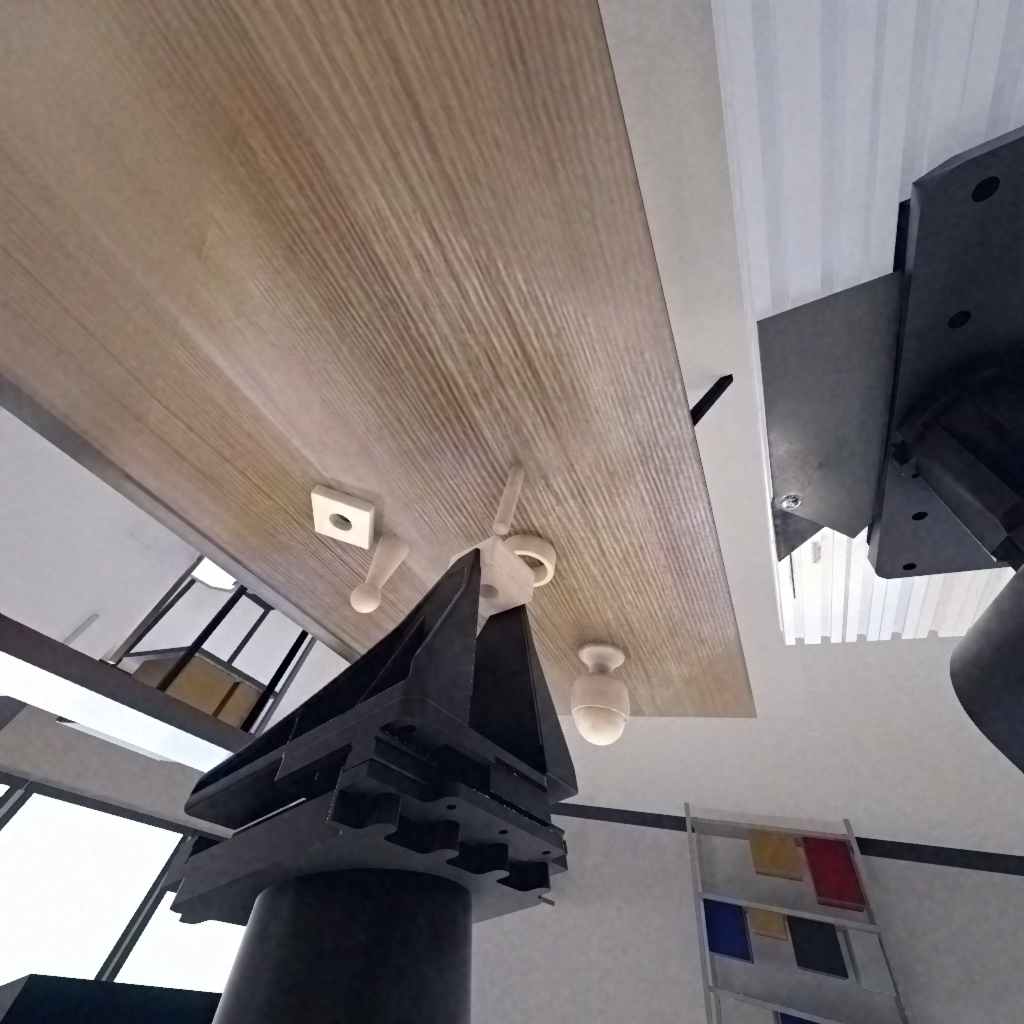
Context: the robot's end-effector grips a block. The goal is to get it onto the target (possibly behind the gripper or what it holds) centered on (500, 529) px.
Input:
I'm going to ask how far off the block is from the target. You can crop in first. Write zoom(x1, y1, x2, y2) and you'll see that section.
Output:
zoom(450, 490, 580, 620)
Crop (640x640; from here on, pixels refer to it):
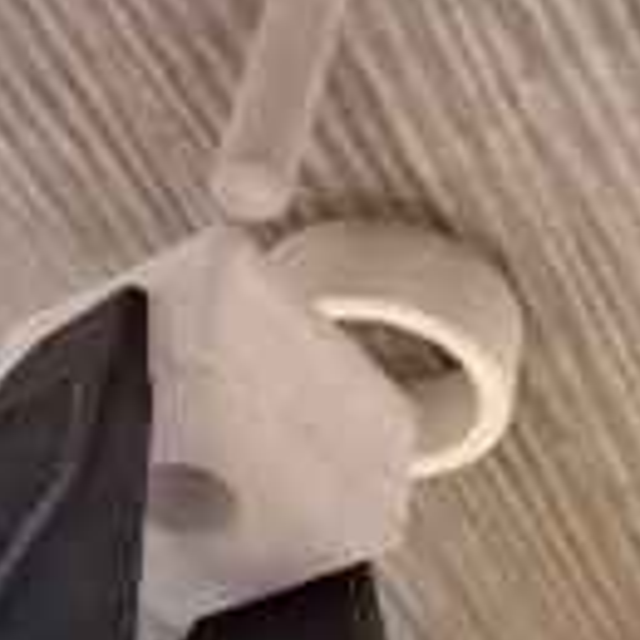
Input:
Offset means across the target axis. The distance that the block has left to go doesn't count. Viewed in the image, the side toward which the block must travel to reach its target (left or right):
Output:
Left
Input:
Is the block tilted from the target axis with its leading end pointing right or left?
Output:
left
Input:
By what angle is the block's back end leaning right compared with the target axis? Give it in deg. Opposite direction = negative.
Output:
3
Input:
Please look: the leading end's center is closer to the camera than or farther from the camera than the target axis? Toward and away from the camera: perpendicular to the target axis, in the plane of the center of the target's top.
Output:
closer
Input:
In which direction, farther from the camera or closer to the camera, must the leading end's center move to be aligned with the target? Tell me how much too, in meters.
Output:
0.0023 m farther
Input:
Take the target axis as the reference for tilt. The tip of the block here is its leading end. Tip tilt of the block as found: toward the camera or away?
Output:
As found, the tip is tilted 3° away from the camera.
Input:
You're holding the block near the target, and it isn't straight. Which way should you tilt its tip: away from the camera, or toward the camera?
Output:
toward
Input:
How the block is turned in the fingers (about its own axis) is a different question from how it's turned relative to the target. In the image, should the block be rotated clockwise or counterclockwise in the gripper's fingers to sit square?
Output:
clockwise
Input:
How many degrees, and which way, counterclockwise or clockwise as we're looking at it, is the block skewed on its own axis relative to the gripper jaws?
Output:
2 degrees counterclockwise
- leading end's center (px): (215, 371)
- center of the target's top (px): (248, 194)
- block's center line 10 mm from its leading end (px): (197, 453)
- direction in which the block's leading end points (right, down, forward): [0.13, -0.65, 0.75]
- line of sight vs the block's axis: 50 degrees
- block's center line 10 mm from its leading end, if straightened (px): (191, 455)
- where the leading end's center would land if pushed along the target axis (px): (268, 184)
